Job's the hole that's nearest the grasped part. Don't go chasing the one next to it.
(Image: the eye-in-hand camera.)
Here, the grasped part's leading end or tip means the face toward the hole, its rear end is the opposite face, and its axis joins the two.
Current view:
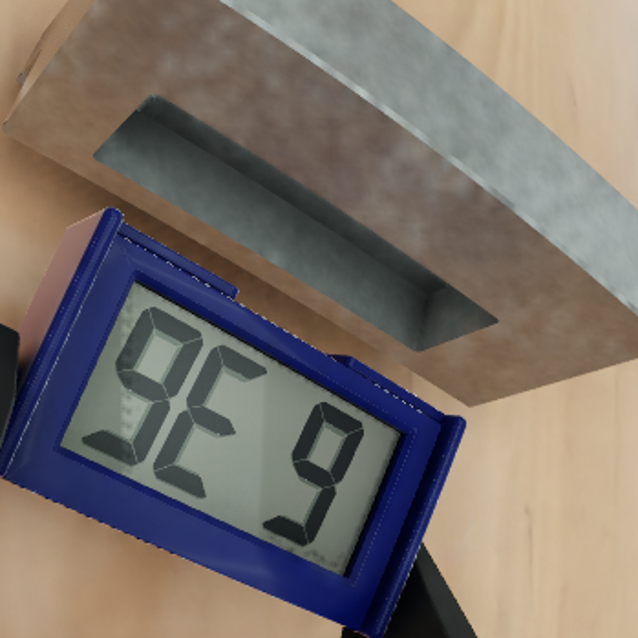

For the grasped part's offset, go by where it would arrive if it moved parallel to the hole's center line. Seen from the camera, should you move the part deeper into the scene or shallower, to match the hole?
Deeper

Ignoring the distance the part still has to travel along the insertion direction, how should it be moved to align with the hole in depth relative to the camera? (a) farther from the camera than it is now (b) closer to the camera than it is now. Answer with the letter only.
a

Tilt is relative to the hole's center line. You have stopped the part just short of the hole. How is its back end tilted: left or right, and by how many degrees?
Left, 7°

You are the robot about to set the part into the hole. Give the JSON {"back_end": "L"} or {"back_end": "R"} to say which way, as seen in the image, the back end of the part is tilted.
{"back_end": "L"}

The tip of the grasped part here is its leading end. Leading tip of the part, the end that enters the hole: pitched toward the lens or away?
Toward the lens
